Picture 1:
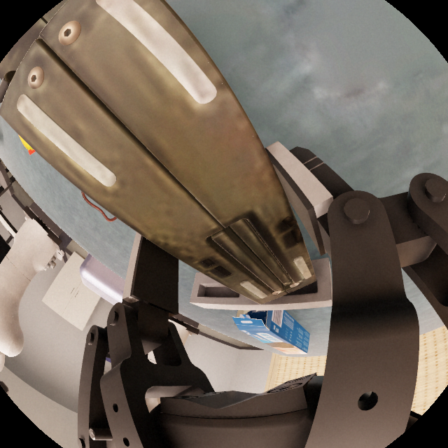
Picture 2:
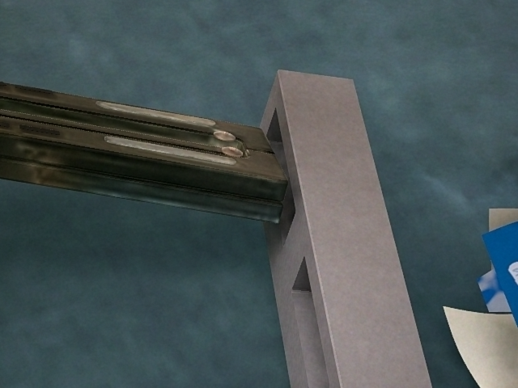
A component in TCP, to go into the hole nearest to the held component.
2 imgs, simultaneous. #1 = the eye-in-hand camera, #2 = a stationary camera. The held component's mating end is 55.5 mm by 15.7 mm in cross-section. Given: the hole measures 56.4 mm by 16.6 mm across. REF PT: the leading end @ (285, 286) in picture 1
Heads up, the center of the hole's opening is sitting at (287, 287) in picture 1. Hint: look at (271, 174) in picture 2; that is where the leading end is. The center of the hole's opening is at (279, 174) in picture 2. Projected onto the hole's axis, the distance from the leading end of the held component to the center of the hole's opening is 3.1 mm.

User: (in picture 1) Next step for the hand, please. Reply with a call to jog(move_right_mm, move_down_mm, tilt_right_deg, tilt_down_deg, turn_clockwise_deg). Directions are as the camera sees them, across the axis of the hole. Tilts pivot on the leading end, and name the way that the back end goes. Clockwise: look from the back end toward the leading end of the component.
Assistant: jog(0.3, 0.1, -2, -2, 20)
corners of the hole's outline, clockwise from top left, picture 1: (259, 281), (316, 275), (317, 292), (258, 297)
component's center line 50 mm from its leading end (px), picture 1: (268, 267)
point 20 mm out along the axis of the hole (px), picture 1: (280, 280)
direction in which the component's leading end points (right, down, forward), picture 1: [0.50, 0.52, 0.69]
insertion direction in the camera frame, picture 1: [0.53, 0.54, 0.65]
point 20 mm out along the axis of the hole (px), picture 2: (224, 168)
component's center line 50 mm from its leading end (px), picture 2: (131, 150)
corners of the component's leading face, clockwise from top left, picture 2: (263, 127), (290, 182), (279, 225), (253, 166)
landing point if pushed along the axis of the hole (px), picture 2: (279, 175)
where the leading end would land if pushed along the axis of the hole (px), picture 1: (286, 287)
